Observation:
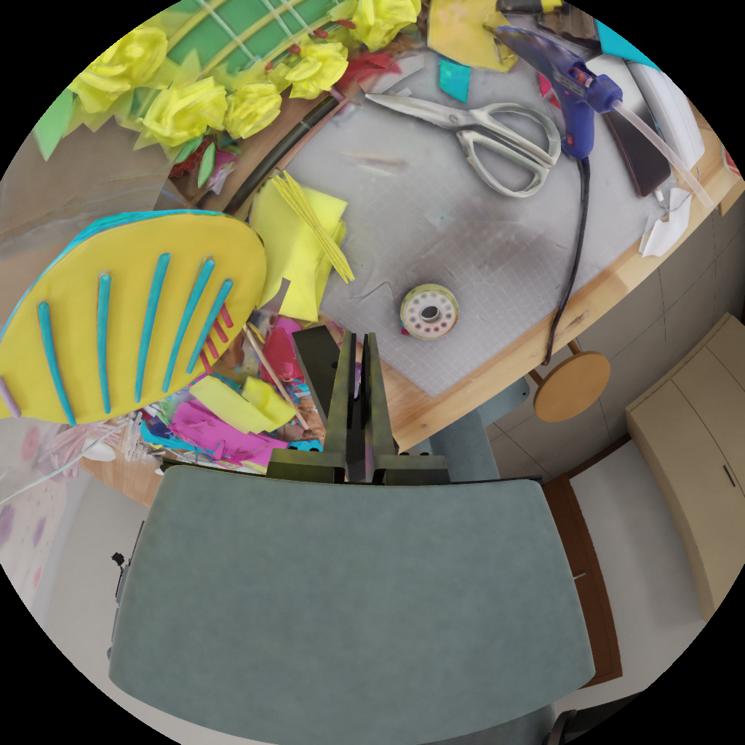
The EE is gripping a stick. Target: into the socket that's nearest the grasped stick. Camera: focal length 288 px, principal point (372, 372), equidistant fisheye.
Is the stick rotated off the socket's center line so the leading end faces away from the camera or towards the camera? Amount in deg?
away, 17°
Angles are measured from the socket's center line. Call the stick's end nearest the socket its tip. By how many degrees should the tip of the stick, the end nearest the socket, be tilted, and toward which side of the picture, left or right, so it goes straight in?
4° to the right
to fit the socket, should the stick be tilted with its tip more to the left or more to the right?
right
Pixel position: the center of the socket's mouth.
(354, 397)
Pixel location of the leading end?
(353, 395)
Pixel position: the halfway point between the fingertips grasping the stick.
(358, 351)
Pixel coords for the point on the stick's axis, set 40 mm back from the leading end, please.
(357, 365)
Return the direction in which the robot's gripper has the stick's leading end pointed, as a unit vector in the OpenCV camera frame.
[-0.11, 0.54, 0.84]
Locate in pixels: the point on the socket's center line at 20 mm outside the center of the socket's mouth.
(353, 377)
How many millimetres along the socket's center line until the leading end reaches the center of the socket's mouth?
3.4 mm
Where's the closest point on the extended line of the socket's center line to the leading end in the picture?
(354, 394)
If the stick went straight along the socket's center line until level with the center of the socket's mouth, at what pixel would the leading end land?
(353, 398)
